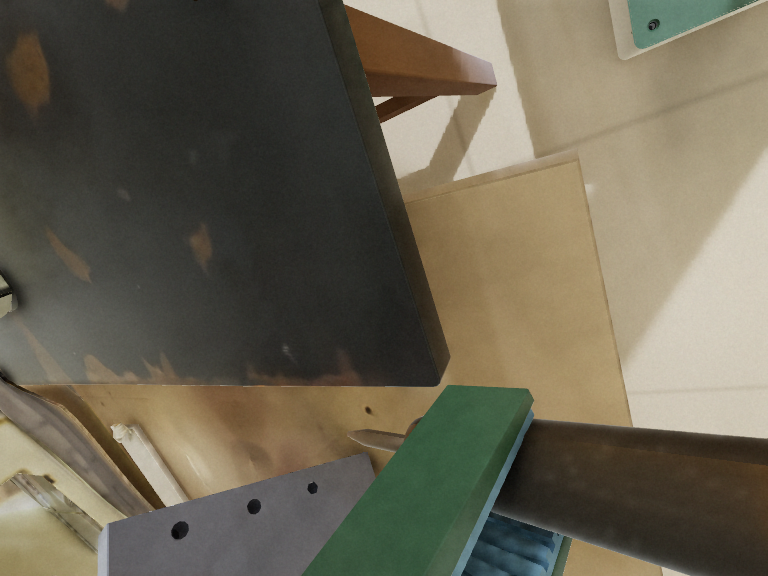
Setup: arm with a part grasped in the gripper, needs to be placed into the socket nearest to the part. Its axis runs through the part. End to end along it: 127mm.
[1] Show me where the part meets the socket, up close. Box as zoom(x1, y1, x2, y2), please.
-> zoom(210, 370, 400, 560)
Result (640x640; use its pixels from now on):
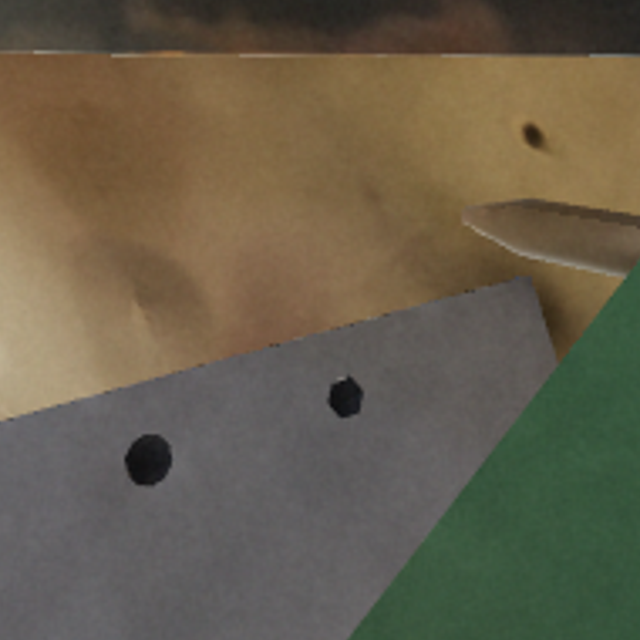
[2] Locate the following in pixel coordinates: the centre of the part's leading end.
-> [468, 215]
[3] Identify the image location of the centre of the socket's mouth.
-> [148, 460]
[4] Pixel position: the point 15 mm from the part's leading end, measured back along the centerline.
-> [551, 230]
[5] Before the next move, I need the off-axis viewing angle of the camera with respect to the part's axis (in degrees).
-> 36°
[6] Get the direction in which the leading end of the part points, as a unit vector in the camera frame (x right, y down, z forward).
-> [-0.64, 0.18, 0.75]
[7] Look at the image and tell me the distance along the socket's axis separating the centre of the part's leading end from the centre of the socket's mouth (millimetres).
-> 93 mm
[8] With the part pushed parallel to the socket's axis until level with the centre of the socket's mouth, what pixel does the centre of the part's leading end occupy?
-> [154, 429]
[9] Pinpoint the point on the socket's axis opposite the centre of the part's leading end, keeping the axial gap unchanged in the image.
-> [467, 253]
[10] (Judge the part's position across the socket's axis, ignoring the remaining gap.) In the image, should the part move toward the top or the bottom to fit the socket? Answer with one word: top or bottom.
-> bottom
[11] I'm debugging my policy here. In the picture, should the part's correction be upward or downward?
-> Downward
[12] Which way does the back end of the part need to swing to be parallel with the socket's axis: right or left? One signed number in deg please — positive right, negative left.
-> -8
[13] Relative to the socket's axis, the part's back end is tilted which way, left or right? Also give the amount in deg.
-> Right, 8°
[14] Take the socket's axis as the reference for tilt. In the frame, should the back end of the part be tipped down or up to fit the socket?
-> up
